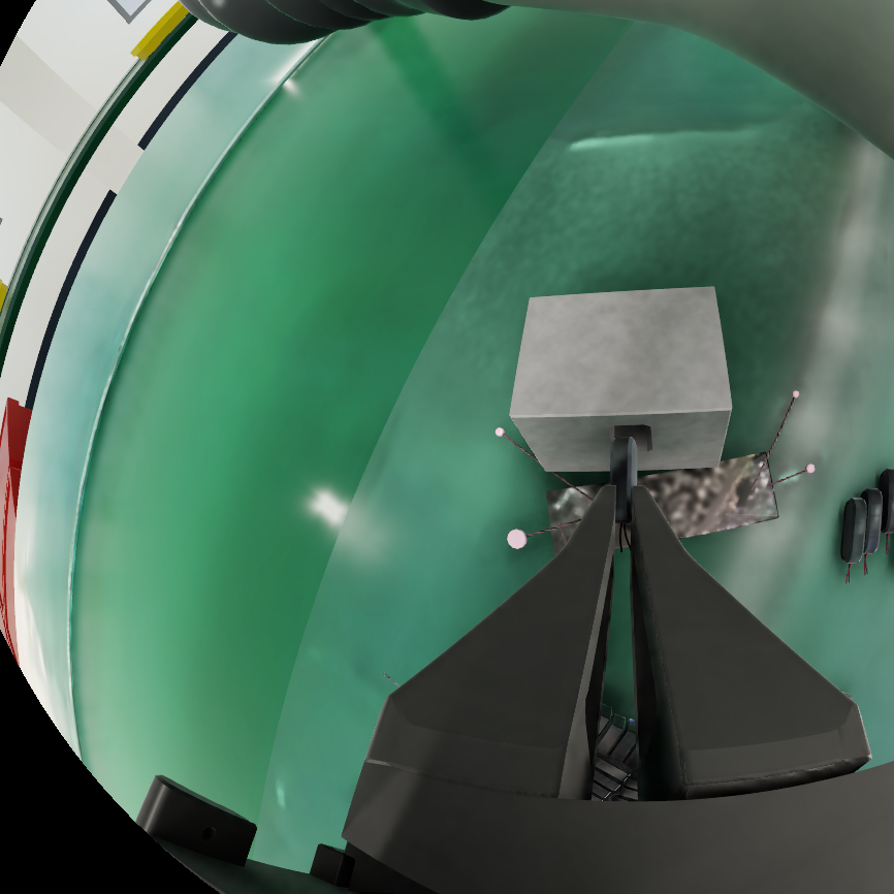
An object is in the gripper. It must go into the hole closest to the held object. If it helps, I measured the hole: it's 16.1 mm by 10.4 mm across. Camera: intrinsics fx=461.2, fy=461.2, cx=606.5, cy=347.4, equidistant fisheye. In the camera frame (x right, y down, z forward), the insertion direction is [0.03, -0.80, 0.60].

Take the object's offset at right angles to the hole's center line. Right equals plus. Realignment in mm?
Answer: 1.7 mm
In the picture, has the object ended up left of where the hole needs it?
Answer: Yes
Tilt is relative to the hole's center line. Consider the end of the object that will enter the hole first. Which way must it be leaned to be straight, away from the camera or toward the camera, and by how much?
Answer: Away from the camera, 11°
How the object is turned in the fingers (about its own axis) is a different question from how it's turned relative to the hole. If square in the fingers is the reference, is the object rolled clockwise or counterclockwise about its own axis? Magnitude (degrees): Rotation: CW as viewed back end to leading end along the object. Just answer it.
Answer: Counterclockwise, 11°
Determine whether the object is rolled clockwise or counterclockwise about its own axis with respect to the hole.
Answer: Counterclockwise
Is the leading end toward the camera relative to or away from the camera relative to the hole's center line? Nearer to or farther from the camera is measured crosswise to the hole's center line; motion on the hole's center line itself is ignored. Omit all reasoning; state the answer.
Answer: Toward
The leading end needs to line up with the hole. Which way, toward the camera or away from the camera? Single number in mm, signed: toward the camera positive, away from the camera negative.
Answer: -2.0
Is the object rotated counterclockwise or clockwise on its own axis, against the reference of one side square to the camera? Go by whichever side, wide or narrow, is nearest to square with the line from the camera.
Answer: Counterclockwise
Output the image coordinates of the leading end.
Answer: (624, 437)
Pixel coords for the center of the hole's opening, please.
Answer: (631, 439)
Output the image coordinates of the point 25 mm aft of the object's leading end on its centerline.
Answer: (622, 537)
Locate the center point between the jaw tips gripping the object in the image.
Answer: (623, 504)
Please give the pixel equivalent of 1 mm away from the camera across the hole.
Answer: 1.7
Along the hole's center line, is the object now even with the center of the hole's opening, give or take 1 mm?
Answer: Yes
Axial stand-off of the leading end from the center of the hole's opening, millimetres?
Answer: 0.4 mm
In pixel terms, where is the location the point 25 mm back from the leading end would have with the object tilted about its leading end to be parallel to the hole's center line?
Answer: (623, 534)
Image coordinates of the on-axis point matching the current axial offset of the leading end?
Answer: (631, 440)
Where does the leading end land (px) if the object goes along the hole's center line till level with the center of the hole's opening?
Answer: (624, 435)
